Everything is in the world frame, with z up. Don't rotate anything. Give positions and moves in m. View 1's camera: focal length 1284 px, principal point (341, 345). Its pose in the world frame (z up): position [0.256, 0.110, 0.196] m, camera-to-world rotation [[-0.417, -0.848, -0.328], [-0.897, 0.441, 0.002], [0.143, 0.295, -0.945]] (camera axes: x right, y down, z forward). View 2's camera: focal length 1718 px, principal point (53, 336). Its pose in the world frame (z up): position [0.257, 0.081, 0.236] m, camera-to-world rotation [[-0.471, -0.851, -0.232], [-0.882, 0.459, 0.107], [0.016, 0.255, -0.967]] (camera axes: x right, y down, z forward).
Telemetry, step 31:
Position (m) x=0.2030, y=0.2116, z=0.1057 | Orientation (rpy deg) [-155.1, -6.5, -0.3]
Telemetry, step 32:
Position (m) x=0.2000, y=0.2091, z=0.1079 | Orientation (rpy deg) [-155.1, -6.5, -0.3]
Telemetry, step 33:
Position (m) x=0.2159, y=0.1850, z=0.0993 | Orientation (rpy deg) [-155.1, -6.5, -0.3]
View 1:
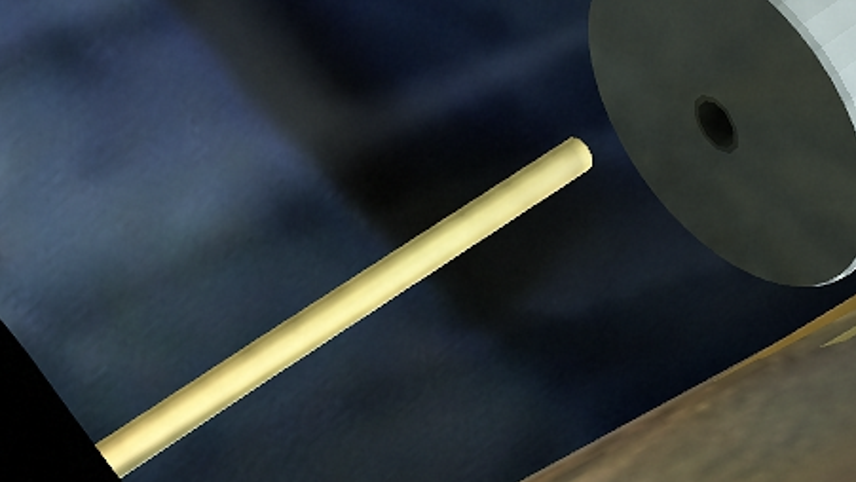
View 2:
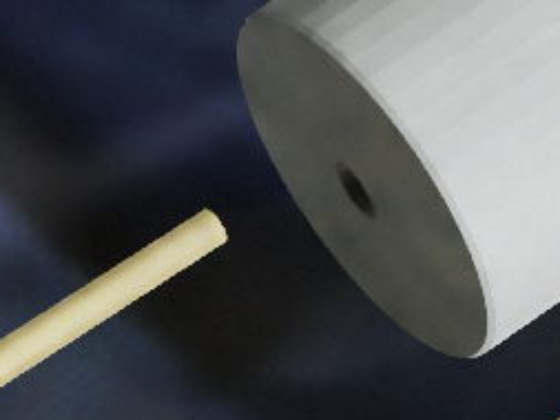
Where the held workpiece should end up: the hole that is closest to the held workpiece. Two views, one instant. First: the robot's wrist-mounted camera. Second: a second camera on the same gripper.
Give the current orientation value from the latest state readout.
[-155.1, -6.5, -0.3]
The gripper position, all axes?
x=0.2159, y=0.1850, z=0.0993
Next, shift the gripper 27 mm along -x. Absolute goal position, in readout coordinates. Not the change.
x=0.1889, y=0.1850, z=0.0993
